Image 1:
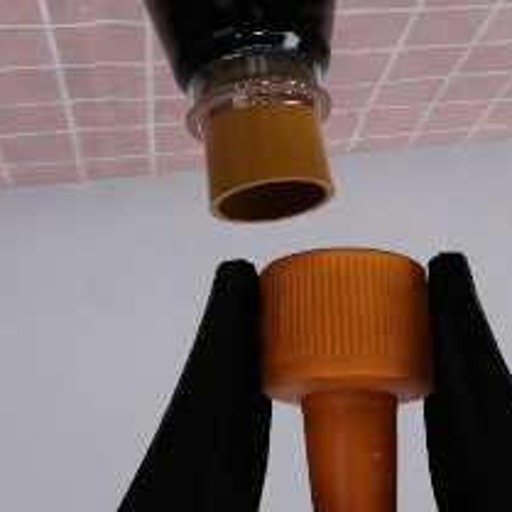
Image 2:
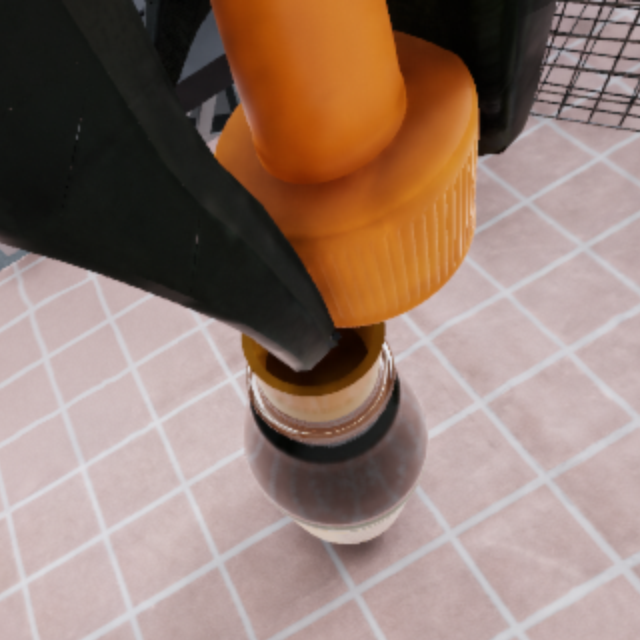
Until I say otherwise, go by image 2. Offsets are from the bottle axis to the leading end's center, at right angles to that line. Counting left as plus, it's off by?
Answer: -8.8 mm
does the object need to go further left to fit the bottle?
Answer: yes
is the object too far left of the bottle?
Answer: no
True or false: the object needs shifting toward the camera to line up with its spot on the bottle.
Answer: True
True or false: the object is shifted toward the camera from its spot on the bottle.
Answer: False
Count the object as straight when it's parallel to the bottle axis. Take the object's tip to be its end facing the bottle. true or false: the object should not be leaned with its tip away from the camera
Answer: true
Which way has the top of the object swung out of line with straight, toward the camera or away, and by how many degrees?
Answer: Toward the camera, 2°
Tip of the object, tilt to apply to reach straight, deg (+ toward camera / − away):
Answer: 2°
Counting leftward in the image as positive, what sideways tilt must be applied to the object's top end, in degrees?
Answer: -10°
